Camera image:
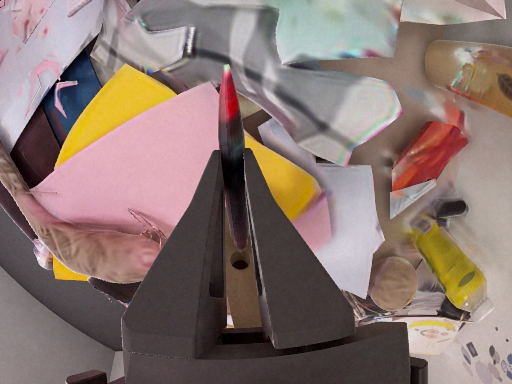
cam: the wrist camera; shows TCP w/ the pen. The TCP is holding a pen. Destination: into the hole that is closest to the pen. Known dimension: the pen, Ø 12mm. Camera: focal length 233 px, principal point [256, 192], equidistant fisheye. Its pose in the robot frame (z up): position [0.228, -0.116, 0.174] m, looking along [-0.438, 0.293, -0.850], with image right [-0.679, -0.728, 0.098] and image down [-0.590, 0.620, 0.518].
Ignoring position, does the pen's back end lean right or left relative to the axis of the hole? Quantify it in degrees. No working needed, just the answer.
left, 4 deg
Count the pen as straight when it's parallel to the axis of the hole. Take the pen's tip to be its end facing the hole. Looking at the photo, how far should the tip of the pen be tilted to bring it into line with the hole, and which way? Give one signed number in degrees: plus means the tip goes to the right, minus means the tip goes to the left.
-4°
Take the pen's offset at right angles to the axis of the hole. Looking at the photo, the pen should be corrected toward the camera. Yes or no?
Yes
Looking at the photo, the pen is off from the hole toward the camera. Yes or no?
No
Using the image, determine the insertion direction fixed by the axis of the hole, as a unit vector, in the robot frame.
[-0.64, 0.62, -0.45]
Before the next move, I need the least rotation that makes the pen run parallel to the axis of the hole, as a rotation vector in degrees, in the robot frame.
[-8, -10, -3]
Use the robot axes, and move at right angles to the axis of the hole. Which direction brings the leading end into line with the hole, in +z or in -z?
+z
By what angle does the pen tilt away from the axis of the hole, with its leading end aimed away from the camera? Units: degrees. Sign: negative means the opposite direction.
-13
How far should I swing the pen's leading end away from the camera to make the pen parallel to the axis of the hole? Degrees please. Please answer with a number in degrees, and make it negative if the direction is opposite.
13
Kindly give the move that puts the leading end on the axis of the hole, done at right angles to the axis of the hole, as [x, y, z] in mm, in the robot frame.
[-1.6, 3.4, 7.1]
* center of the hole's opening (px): [240, 260]
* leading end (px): [241, 248]
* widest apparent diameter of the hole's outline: 21 px
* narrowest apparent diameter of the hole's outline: 19 px
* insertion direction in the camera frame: [-0.06, 0.53, 0.84]
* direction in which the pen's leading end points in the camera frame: [0.01, 0.71, 0.70]
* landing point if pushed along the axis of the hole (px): [241, 248]
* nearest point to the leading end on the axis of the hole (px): [240, 259]
